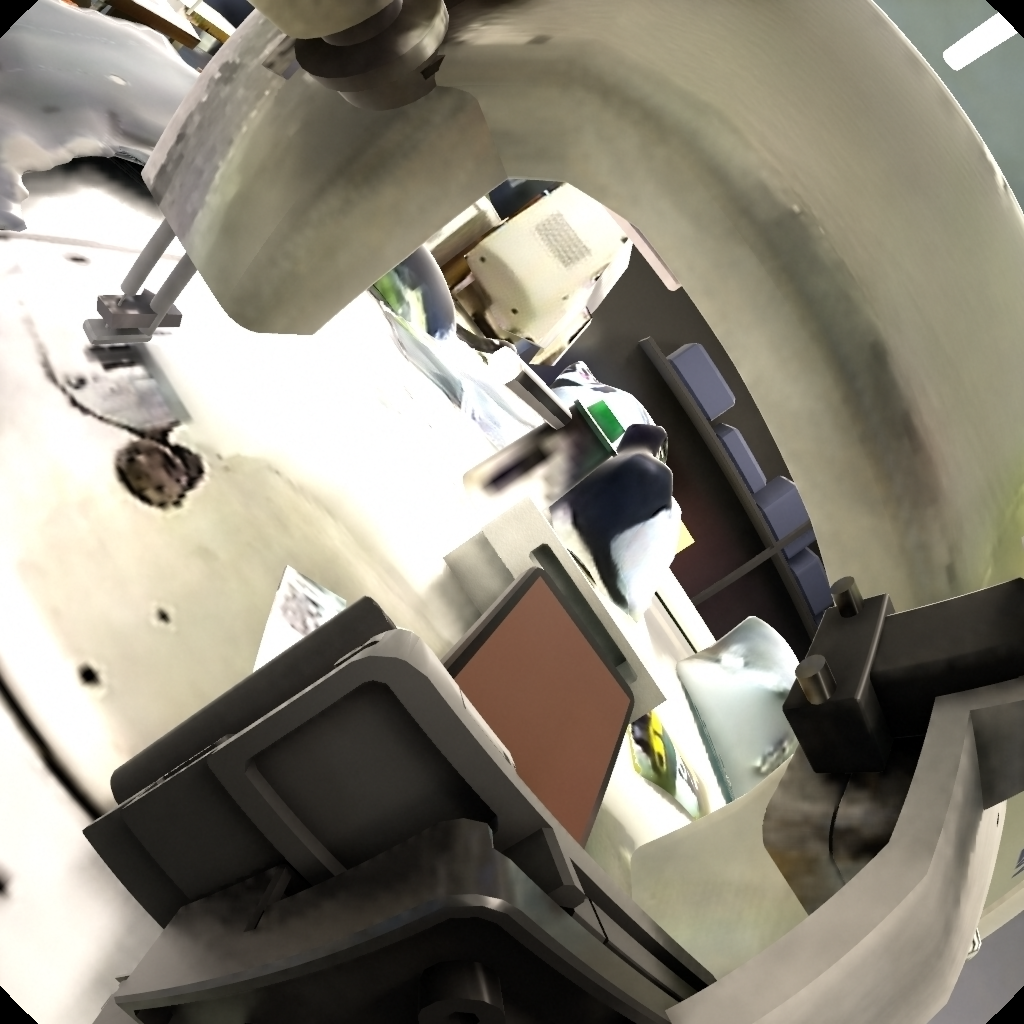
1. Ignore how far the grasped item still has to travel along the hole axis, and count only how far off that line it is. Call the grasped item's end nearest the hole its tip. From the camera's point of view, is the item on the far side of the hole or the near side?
The far side

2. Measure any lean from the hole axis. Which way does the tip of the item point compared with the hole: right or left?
Right

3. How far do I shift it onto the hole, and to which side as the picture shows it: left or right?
3.0 mm to the right

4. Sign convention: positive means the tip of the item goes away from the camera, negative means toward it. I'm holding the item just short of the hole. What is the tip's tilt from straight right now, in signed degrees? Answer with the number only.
-10
